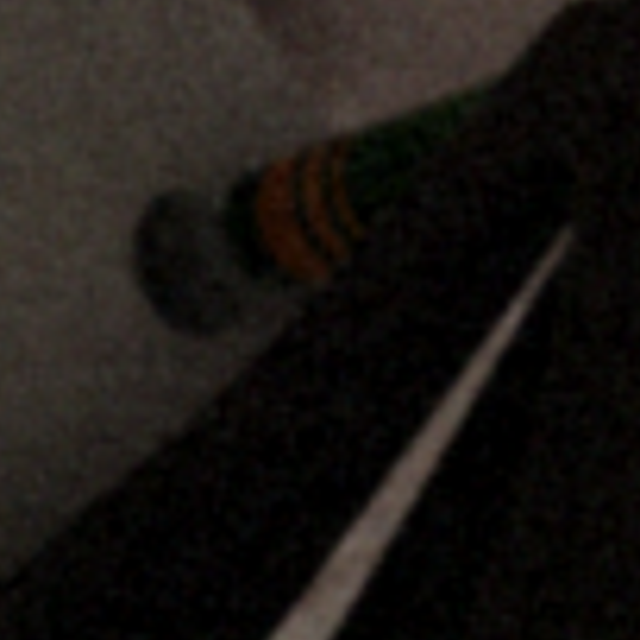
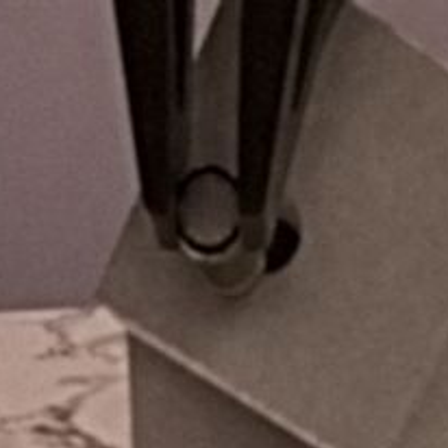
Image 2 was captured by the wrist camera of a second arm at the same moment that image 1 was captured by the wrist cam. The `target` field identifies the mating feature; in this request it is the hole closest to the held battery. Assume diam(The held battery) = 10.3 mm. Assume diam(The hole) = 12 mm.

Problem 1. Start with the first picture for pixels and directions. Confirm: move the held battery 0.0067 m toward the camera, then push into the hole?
Yes. It's already straight, so go ahead.
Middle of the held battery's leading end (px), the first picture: [260, 233]
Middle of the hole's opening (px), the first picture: [193, 262]
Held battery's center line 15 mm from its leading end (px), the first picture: [393, 187]
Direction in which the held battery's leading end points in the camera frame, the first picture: [-0.72, 0.23, 0.65]
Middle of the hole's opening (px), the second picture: [264, 230]
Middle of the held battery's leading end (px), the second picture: [234, 263]
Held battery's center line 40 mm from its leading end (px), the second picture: [210, 213]
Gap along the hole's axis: 0.0014 m
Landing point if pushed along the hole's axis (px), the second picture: [234, 265]
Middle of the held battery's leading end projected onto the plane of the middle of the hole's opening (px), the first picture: [249, 238]

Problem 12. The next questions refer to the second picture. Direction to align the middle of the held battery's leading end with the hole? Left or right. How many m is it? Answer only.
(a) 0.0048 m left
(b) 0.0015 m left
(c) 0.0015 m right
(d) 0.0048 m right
d

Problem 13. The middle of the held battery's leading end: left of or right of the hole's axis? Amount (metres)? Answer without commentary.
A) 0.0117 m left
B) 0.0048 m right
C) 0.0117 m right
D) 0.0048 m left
D
